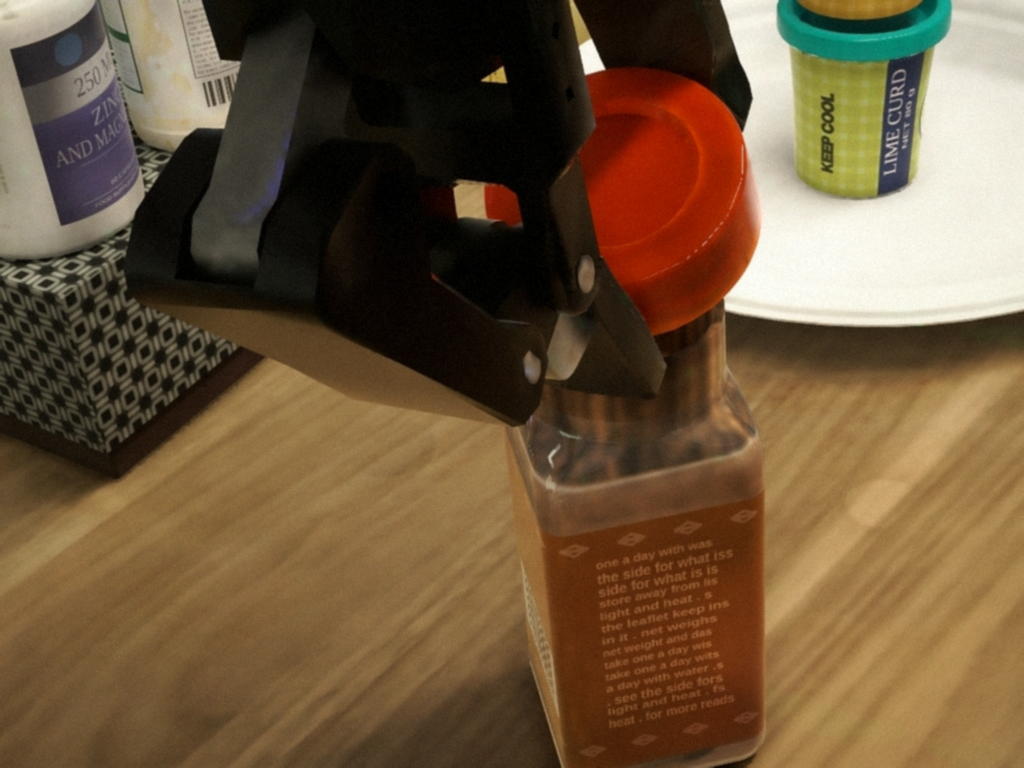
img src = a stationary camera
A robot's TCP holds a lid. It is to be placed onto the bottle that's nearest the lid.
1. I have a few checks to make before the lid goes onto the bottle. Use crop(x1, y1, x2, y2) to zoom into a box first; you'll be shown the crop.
crop(410, 0, 880, 470)
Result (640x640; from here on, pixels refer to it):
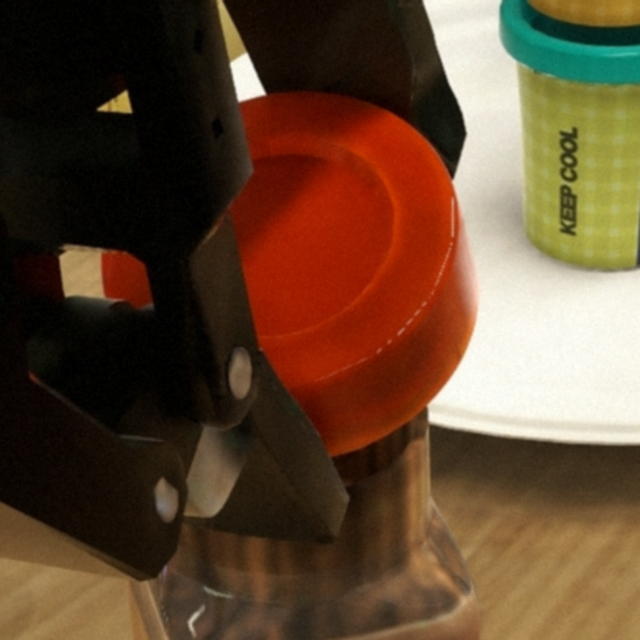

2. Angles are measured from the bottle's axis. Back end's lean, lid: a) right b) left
b

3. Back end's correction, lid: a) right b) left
a

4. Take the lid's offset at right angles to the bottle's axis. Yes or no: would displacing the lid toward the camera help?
No

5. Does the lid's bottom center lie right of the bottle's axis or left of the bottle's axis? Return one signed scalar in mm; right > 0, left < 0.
3

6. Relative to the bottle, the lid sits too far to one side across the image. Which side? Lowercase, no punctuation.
right

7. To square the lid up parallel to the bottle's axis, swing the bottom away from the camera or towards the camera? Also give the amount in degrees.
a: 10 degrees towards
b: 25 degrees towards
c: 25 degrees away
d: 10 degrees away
b

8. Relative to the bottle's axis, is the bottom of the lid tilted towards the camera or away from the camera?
away
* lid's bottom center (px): (300, 308)
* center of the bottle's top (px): (284, 419)
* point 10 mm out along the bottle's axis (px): (281, 354)
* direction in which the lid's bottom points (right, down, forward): [0.25, 0.45, 0.86]

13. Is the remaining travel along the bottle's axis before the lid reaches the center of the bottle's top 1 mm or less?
no
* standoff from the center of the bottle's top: 18 mm
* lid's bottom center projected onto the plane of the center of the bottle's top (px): (306, 426)
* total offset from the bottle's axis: 3 mm
